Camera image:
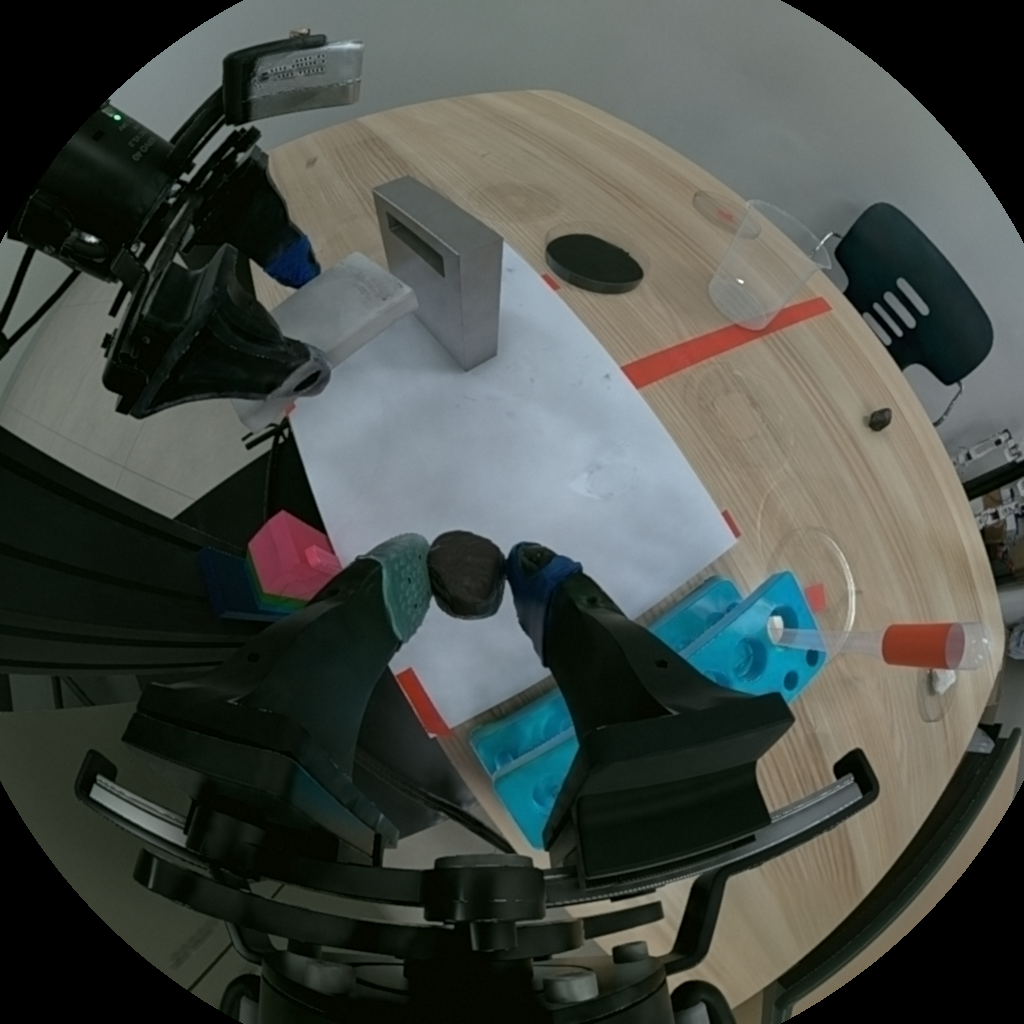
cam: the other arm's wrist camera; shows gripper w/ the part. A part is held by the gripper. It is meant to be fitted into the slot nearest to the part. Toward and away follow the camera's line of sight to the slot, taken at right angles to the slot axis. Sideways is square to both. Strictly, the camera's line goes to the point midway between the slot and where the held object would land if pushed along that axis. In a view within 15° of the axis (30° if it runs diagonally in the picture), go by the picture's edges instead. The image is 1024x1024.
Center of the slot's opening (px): (413, 241)
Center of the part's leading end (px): (387, 275)
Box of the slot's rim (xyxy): [385, 210, 445, 279]
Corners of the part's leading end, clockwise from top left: (358, 249), (415, 288), (421, 306), (365, 264)
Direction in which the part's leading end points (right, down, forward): [0.74, -0.65, 0.17]
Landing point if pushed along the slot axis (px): (421, 259)

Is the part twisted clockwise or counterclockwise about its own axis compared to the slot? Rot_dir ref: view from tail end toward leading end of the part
Counterclockwise

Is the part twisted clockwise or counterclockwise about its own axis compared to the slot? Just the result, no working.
Counterclockwise

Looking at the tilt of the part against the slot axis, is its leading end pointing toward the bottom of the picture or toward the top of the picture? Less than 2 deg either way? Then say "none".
Up

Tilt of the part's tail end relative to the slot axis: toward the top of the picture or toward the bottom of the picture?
Down

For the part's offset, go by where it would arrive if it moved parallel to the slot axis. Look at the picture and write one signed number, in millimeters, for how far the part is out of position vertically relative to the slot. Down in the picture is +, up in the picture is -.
+11 mm

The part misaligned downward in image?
Yes
